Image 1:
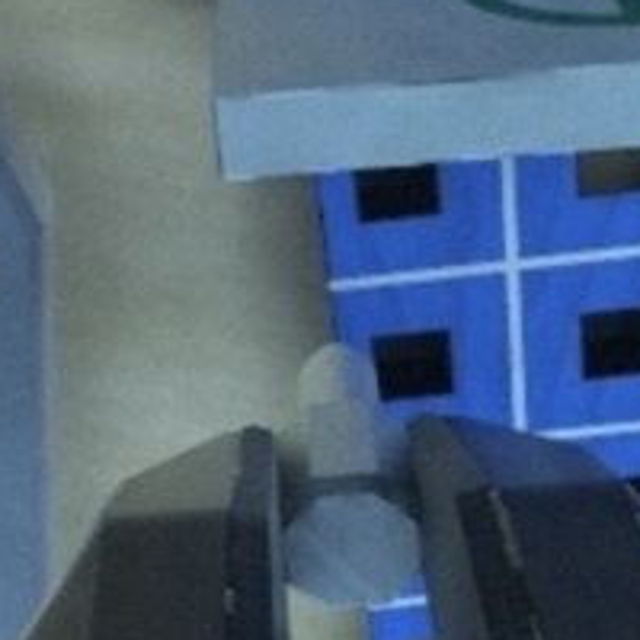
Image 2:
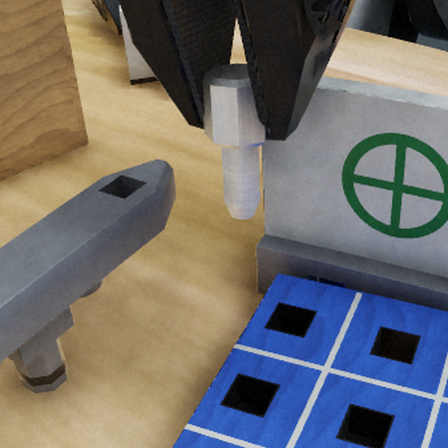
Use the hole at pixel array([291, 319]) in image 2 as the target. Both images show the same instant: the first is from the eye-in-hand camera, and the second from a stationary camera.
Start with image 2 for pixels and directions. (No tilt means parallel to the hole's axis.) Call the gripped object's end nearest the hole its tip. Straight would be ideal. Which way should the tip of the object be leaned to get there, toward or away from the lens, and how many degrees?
Away from the lens, 4°

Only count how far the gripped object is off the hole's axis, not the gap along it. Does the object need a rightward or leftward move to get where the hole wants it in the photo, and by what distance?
Rightward, 9 mm
